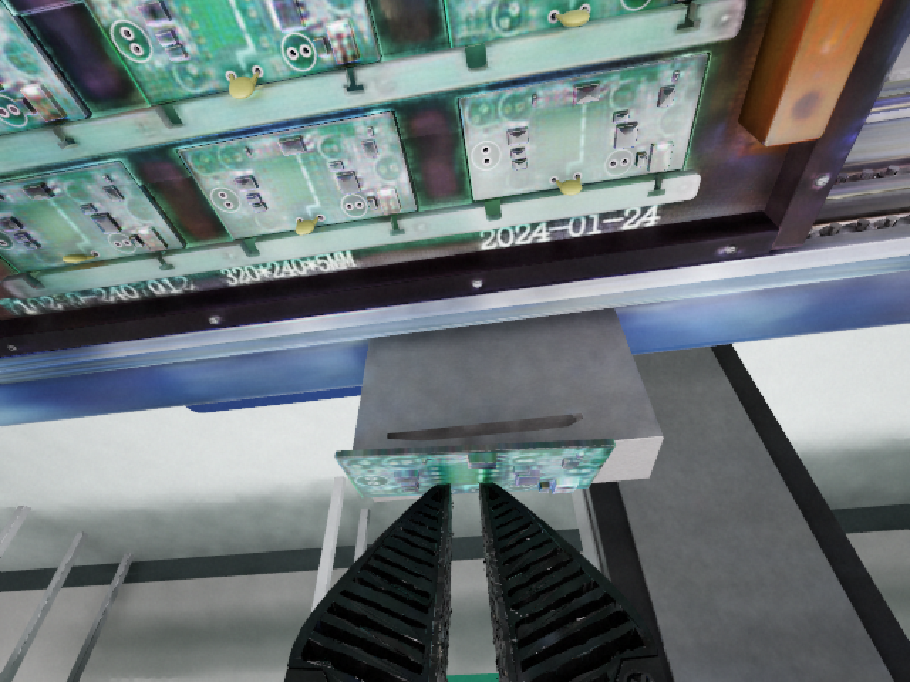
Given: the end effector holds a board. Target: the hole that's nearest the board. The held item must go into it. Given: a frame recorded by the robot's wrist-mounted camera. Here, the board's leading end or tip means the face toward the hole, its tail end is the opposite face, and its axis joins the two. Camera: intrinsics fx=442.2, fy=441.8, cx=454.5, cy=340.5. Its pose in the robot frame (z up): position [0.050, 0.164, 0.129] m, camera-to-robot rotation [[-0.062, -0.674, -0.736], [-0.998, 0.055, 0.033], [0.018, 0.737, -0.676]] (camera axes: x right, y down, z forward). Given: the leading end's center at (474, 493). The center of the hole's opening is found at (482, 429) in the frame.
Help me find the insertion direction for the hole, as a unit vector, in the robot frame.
[-0.99, -0.10, 0.00]
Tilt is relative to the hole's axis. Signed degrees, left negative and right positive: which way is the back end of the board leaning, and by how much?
+6°
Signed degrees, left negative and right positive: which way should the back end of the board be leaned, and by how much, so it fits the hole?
-6°
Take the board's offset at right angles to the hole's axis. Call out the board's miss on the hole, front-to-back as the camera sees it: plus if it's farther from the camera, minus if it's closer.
-24 mm
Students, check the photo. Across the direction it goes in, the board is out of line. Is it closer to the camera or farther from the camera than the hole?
Closer
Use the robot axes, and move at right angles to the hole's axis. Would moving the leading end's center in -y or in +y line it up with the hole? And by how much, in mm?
-y, 3 mm
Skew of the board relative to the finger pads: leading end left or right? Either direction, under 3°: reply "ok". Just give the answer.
ok
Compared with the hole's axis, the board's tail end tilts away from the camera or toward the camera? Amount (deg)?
toward, 8°
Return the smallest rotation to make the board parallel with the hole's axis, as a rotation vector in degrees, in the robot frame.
[-1, 6, 7]
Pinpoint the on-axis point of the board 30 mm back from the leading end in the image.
(474, 454)
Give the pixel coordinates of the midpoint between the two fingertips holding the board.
(465, 490)
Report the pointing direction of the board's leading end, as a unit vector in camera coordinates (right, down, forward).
[0.04, 0.59, 0.81]
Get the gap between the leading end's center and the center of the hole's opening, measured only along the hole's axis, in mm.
7 mm
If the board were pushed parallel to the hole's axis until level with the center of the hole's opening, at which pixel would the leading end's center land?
(477, 502)
